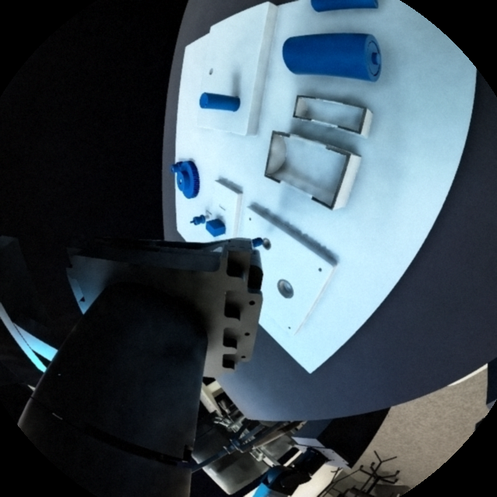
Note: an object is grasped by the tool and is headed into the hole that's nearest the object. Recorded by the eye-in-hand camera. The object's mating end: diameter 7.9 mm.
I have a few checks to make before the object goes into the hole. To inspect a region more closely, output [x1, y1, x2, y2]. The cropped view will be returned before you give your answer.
[230, 190, 330, 290]
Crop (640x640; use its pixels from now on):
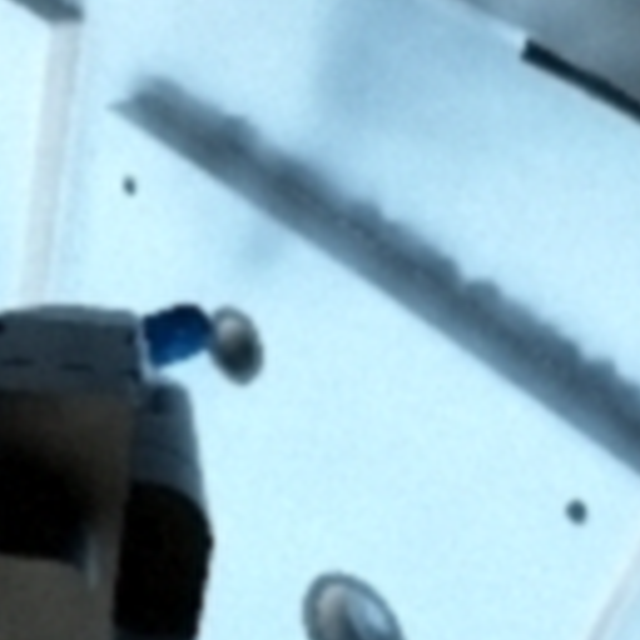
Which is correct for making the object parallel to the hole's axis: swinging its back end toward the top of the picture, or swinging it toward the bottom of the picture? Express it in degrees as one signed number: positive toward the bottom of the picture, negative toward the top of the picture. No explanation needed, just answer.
1
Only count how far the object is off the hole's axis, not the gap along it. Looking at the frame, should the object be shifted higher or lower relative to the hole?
Lower
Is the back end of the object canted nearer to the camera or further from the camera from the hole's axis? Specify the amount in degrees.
Unclear from this view: somewhere between 25° nearer and 6° further. A closer look or another angle would help.
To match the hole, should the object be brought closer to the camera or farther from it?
Farther
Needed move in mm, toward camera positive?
-5.3 mm
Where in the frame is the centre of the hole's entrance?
(233, 346)
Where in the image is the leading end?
(191, 328)
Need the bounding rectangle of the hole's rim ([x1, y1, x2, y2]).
[214, 318, 254, 373]
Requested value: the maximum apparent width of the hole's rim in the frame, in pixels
57 px
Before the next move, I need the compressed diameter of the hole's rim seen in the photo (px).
36 px
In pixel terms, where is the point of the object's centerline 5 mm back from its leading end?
(169, 336)
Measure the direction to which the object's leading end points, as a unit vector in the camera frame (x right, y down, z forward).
[0.67, -0.25, 0.69]
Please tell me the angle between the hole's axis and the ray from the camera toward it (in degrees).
50°
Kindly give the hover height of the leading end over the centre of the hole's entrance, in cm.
1.09 cm
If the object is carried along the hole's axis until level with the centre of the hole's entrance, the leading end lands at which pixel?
(243, 309)
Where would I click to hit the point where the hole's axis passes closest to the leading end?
(182, 366)
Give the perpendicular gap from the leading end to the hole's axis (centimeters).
0.72 cm
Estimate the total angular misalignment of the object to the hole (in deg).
9°
